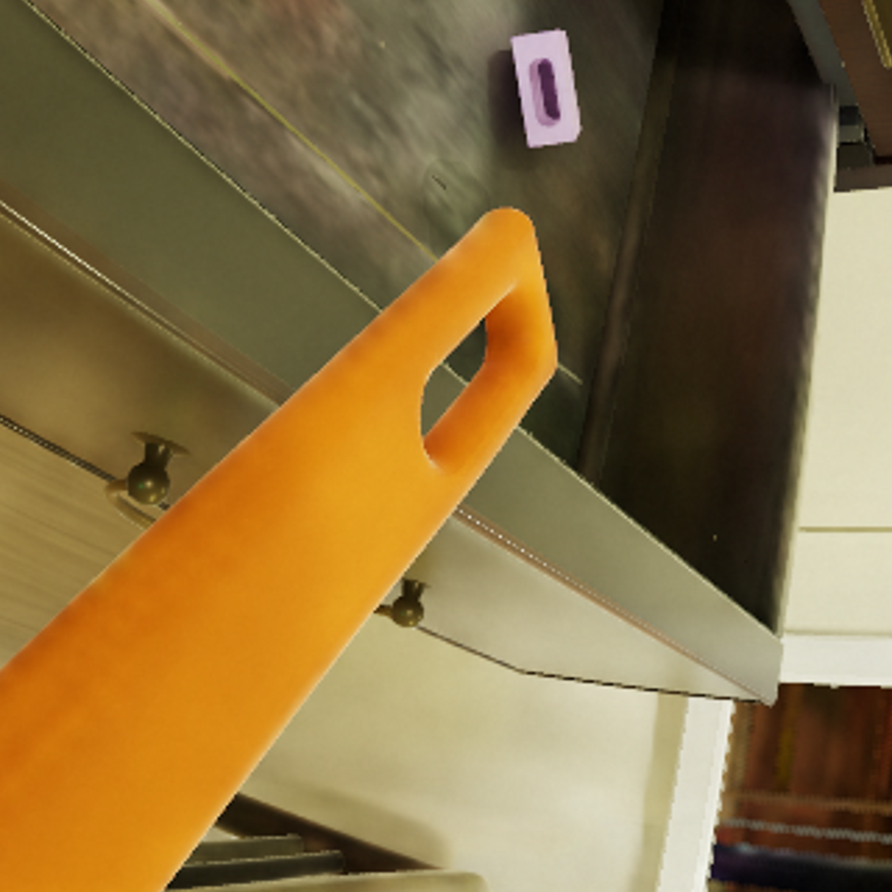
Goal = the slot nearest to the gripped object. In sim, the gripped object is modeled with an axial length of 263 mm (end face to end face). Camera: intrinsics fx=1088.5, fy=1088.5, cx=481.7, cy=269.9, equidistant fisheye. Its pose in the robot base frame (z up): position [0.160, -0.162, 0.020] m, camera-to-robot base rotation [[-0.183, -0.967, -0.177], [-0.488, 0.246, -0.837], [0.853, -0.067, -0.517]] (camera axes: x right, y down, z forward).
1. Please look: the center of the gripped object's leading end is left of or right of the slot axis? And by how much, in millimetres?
right, 13.7 mm
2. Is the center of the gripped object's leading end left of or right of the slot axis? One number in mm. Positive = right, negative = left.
13.7
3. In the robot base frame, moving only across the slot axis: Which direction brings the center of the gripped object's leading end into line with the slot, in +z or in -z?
-z
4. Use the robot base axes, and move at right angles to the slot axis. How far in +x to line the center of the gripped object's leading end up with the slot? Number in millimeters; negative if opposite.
15.6
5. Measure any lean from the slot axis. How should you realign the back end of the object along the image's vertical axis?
Tilt it up
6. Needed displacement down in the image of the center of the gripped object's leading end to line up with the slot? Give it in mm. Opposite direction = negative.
-13.3
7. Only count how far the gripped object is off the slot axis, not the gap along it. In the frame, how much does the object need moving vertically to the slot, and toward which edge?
13.3 mm, toward the top edge
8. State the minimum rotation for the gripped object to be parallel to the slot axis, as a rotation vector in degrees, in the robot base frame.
[16, 3, -8]
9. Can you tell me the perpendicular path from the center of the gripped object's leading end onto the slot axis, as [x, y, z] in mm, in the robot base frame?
[15.6, 4.2, -10.2]
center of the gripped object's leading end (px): (526, 289)
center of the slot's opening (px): (544, 92)
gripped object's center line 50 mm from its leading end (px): (317, 538)
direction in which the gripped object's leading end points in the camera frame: [0.36, -0.38, 0.85]
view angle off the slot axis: 5°
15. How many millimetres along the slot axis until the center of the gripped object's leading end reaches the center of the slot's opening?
Unclear from nearly end-on: about 196 to 231 mm. A look from the side would help.
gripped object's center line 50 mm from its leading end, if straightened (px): (465, 443)
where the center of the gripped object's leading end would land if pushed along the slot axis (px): (587, 135)
